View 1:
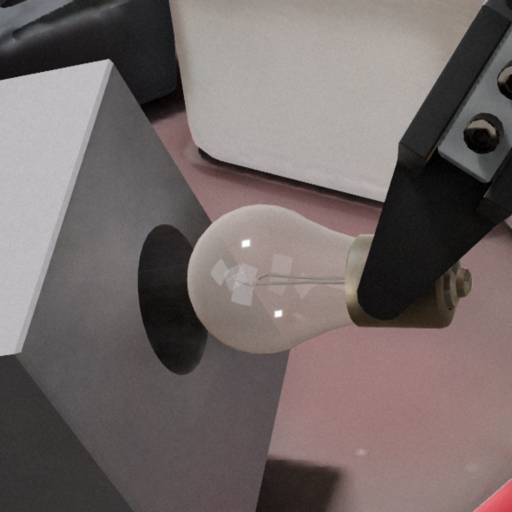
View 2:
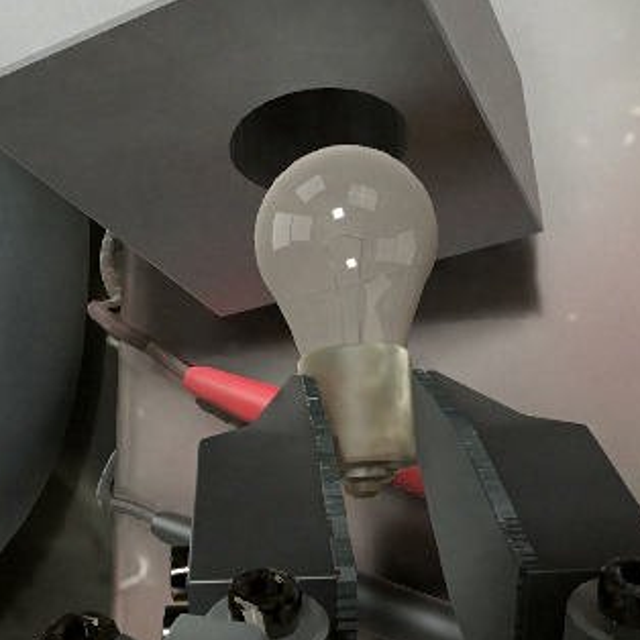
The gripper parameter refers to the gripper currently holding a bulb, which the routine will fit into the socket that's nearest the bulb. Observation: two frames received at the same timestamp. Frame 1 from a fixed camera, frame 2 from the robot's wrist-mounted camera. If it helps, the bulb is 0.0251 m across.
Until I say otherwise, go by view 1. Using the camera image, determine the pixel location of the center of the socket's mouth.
x=174, y=299
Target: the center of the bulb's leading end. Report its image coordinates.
x=192, y=278
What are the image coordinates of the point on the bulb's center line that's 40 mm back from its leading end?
x=420, y=281
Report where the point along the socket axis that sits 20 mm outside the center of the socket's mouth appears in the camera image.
x=281, y=283
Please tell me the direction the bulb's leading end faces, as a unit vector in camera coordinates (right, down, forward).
[-0.95, -0.01, 0.31]
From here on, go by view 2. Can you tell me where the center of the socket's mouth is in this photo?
x=318, y=146
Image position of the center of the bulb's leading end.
x=338, y=154
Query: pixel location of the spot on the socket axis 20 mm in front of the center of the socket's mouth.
x=326, y=269
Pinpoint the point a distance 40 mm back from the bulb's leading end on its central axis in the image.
x=359, y=434
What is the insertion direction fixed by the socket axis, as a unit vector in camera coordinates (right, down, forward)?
[-0.02, -0.94, 0.34]
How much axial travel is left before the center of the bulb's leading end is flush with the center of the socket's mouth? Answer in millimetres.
3.1 mm
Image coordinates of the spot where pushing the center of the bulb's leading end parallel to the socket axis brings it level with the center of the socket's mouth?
x=337, y=135
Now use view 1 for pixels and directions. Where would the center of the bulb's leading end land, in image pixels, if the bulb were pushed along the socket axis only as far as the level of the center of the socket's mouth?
x=175, y=280
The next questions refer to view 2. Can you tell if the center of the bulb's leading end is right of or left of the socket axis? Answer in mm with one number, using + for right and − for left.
2.8
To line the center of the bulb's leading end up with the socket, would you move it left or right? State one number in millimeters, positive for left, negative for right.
2.8
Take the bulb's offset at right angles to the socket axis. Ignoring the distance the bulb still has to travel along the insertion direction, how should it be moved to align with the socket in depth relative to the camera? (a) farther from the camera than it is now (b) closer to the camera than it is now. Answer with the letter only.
a
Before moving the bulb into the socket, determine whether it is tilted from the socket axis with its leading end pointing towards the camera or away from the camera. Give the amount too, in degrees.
Towards, 10 degrees
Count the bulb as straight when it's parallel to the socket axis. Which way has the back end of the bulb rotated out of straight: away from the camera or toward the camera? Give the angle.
Away from the camera, 10°
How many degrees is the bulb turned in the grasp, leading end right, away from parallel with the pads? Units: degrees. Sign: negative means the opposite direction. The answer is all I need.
-1
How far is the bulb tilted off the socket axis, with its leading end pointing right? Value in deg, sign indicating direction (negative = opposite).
0
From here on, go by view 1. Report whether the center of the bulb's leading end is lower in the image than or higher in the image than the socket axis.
Higher
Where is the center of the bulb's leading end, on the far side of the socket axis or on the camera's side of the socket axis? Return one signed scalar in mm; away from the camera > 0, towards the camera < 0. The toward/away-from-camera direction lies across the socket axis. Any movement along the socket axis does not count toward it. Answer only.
1.6
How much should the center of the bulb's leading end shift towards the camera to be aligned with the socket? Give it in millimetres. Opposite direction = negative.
1.6
